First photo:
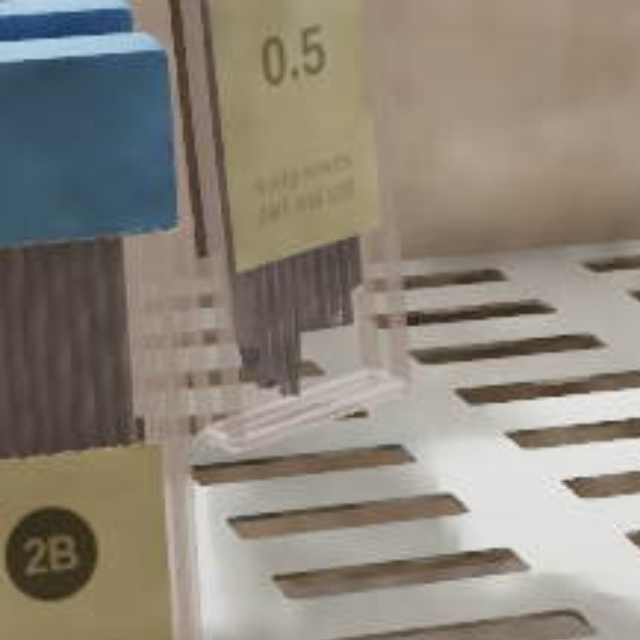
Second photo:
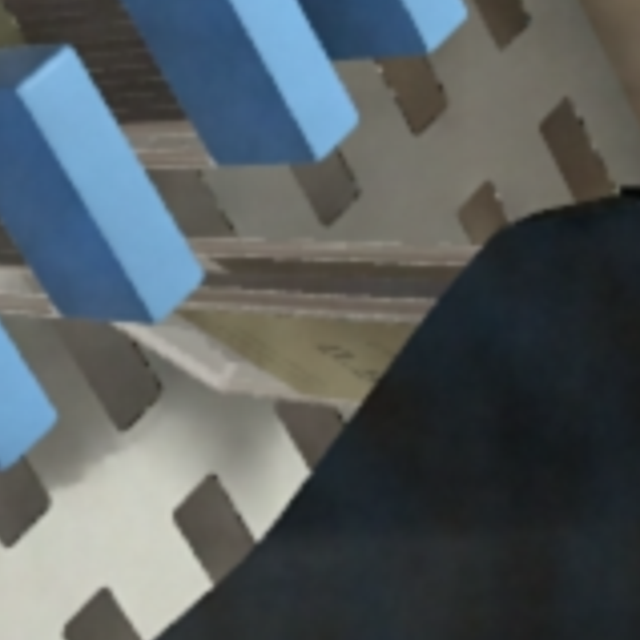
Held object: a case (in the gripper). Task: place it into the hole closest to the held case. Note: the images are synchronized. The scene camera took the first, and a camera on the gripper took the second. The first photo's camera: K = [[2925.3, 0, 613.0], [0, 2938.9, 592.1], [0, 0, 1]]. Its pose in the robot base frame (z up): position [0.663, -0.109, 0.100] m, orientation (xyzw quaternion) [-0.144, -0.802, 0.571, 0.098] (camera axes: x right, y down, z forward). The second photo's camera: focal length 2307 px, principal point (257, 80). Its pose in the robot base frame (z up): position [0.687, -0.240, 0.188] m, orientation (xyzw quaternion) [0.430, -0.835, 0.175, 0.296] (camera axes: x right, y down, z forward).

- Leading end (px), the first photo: (306, 416)
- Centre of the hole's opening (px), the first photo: (301, 464)
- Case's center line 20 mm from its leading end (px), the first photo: (283, 172)
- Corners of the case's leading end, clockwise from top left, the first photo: (194, 441), (373, 376), (415, 392), (235, 458)
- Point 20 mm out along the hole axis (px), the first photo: (290, 211)
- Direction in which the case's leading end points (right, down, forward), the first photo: [0.04, 0.90, 0.42]
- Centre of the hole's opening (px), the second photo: (92, 331)
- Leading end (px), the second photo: (154, 315)
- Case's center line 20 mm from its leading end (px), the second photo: (292, 325)
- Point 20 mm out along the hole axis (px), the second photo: (249, 343)
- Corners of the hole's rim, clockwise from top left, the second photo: (15, 267), (64, 223), (166, 391), (120, 438)
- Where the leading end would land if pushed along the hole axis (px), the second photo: (134, 314)
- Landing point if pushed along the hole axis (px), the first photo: (307, 448)
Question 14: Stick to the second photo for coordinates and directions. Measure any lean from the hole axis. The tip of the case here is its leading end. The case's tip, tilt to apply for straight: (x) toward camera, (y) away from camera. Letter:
x
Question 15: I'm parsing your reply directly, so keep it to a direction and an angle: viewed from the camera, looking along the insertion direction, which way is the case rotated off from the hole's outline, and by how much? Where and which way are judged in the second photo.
counterclockwise 23°
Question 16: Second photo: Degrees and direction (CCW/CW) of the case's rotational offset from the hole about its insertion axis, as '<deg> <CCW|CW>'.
23 CCW
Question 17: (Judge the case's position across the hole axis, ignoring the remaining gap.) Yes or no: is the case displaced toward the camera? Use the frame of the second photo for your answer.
No
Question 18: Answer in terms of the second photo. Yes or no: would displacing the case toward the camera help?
Yes
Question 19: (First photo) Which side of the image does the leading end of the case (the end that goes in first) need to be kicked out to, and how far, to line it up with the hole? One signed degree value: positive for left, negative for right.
3°
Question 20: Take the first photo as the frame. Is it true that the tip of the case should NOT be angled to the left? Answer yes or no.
no
